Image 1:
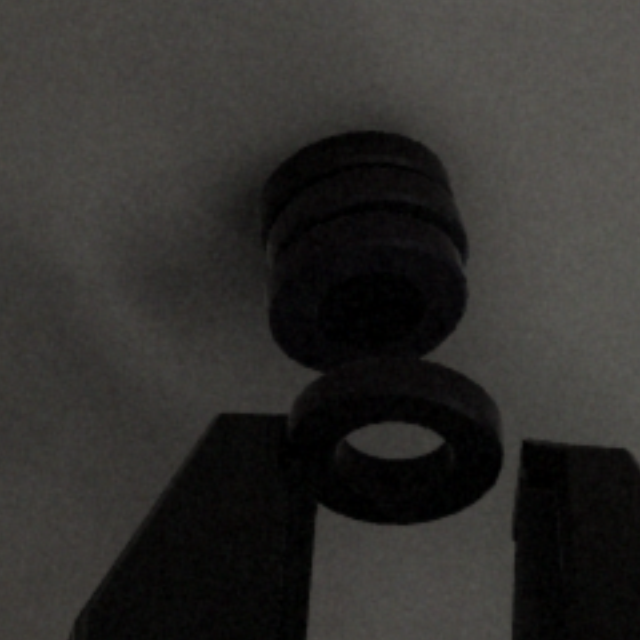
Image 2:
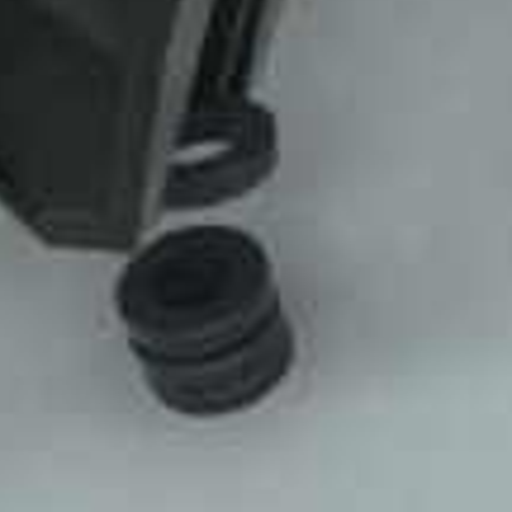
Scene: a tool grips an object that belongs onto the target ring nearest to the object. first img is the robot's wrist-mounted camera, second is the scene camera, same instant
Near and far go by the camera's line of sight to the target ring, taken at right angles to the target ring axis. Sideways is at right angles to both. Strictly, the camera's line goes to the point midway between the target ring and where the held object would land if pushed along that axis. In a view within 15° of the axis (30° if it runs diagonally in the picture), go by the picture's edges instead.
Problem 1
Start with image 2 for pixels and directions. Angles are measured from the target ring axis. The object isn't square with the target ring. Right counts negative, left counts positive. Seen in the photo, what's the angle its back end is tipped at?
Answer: -5.4°
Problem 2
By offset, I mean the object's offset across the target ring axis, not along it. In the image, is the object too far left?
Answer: No
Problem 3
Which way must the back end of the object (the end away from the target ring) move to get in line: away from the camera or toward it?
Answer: Toward it
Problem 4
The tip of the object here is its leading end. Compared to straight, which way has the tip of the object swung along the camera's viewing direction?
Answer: Toward the camera
